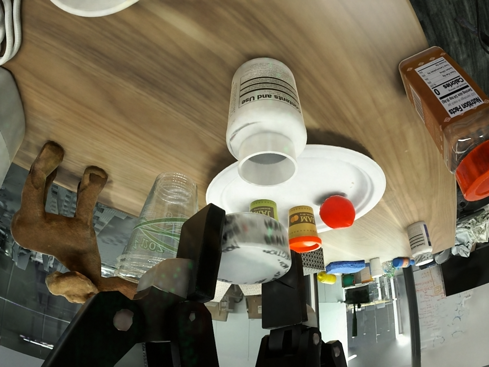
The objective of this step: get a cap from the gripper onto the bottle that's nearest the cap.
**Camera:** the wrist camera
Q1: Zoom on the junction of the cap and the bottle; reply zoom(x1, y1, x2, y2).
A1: zoom(120, 90, 330, 300)
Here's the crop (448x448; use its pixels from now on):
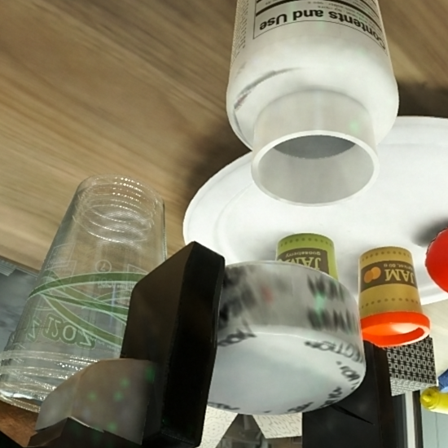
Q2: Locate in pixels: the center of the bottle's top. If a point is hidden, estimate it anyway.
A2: [315, 173]
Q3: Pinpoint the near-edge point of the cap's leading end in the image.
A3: [262, 255]
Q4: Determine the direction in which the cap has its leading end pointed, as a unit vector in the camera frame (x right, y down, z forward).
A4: [0.01, -0.70, 0.72]
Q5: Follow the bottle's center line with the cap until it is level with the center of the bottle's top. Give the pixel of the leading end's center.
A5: [270, 181]
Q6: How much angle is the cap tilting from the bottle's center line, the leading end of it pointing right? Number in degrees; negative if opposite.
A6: -1.3
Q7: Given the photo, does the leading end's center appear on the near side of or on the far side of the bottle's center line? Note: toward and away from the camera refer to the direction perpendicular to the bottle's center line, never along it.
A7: far side
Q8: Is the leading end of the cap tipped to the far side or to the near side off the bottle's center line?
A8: far side
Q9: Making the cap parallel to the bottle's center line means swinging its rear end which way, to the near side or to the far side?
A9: far side
